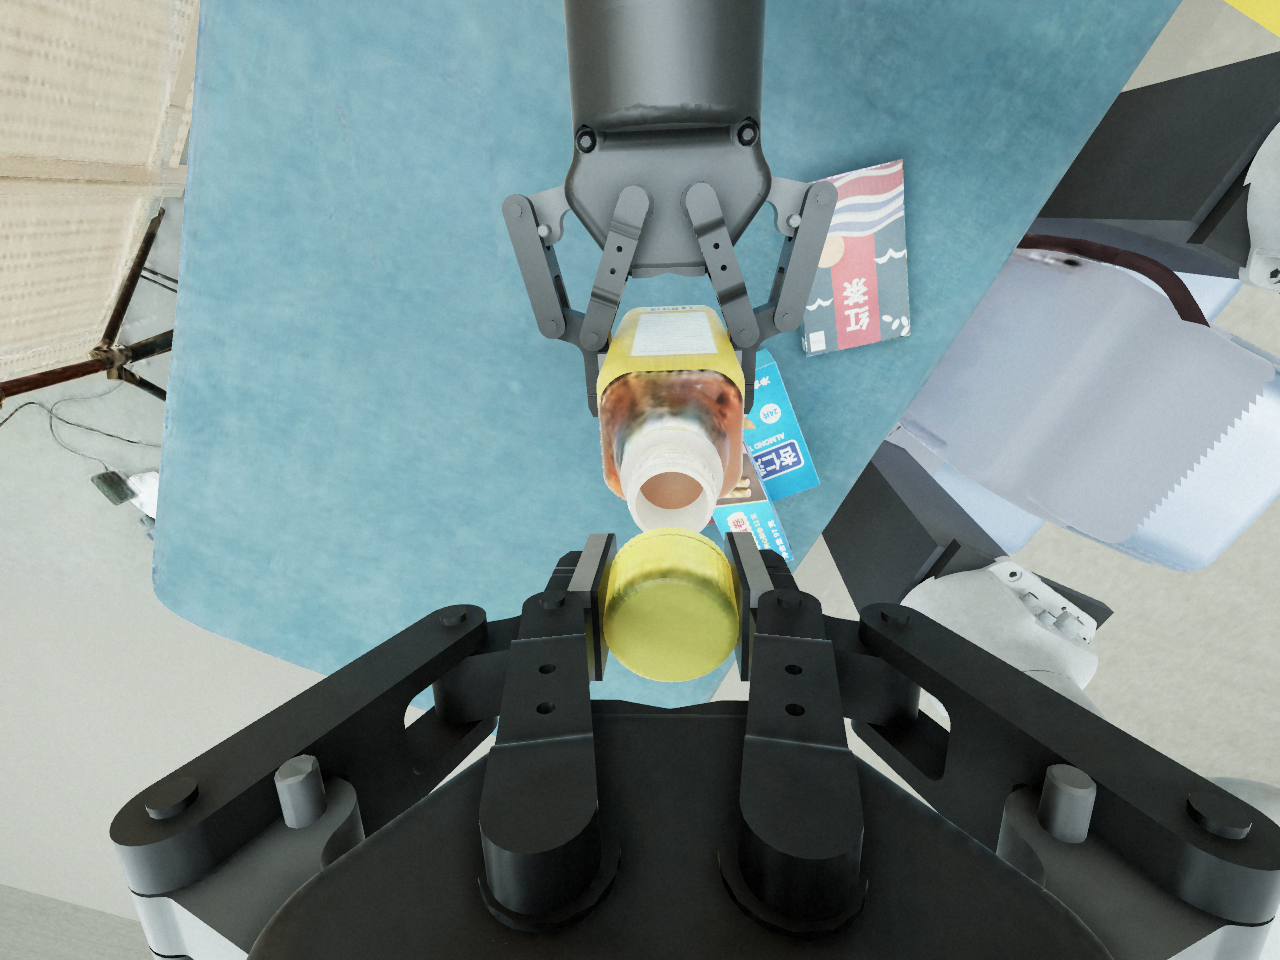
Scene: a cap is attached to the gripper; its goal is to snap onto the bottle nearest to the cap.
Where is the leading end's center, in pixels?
[670, 578]
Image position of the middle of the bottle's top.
[671, 505]
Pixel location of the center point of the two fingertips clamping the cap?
[670, 575]
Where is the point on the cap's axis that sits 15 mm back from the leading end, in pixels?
[670, 615]
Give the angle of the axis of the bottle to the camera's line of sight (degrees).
27.3
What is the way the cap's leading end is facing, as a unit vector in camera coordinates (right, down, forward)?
[0.04, -0.42, 0.90]
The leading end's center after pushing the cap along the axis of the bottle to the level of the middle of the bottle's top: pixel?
[670, 523]
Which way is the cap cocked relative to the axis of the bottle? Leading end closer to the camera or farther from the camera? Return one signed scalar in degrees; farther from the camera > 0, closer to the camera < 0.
-0.3
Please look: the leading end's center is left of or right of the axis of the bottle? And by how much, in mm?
0.3 mm left
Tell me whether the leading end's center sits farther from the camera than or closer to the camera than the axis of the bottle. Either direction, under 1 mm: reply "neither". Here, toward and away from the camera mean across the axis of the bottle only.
farther
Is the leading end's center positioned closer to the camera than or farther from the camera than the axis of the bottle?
farther
